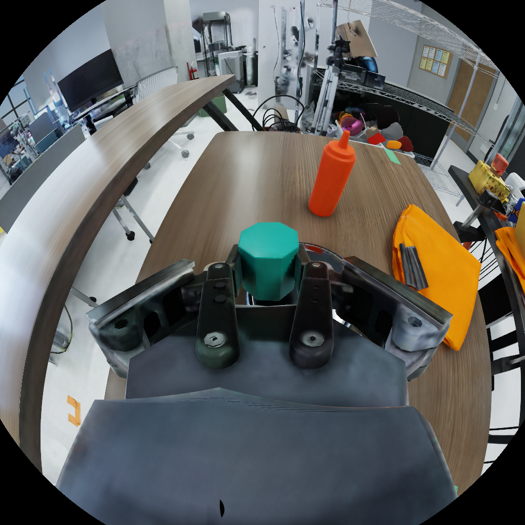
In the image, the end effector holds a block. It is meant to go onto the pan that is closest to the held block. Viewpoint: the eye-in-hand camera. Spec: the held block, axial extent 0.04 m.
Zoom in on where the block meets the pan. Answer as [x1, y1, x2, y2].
[130, 160, 420, 450]
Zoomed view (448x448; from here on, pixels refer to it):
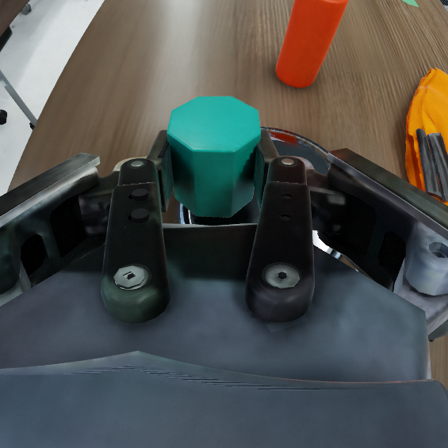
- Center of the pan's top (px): x=272, y=200
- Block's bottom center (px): x=214, y=186
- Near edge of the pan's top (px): x=256, y=281
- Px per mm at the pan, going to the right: 1.8
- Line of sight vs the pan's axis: 25.9°
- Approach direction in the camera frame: [0.02, 0.52, 0.85]
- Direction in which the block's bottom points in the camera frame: [0.02, 0.74, 0.68]
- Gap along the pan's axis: 19 mm
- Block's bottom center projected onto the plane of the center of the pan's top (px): x=214, y=202
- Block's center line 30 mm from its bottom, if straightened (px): x=215, y=153
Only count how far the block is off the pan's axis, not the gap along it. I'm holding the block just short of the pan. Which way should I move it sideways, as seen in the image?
Right.
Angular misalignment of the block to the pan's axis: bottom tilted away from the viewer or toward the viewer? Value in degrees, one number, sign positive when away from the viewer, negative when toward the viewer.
-15.4
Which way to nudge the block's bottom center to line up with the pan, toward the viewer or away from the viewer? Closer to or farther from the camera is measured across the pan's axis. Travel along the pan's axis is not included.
Away
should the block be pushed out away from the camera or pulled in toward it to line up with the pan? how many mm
pushed out away from the camera, 8 mm
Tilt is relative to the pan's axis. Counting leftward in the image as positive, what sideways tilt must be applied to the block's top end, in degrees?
-4.1°
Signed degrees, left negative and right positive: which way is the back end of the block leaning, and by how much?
-4.1°
